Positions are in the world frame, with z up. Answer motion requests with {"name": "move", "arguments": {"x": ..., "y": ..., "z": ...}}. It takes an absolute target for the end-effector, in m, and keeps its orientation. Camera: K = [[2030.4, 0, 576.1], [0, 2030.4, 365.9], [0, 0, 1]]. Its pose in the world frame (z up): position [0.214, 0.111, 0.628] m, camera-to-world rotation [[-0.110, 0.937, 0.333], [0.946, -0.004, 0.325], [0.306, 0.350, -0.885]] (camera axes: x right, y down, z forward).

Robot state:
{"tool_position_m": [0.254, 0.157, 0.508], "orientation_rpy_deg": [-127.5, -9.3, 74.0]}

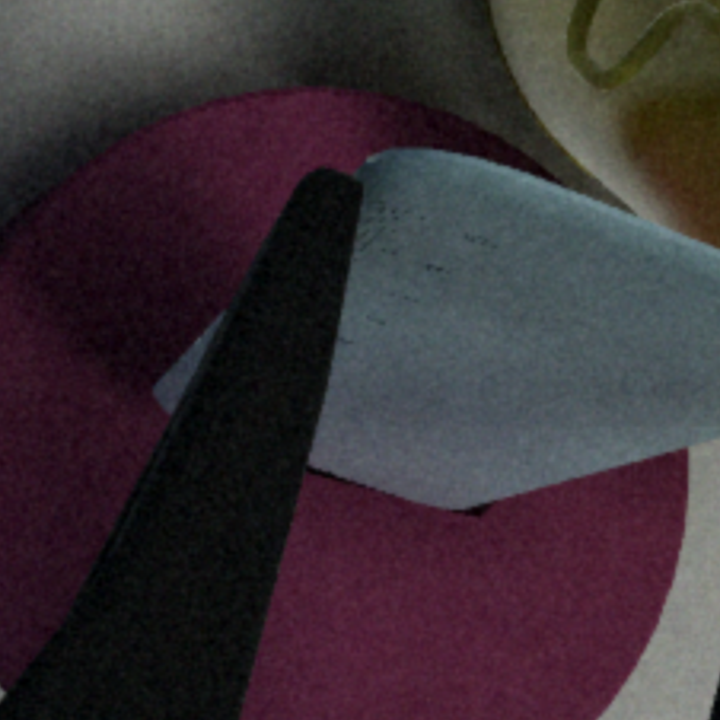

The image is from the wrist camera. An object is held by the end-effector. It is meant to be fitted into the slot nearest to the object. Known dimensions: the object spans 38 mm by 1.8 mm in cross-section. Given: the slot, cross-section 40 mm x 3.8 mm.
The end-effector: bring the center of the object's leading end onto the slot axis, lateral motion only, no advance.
{"name": "move", "arguments": {"x": 0.255, "y": 0.162, "z": 0.508}}
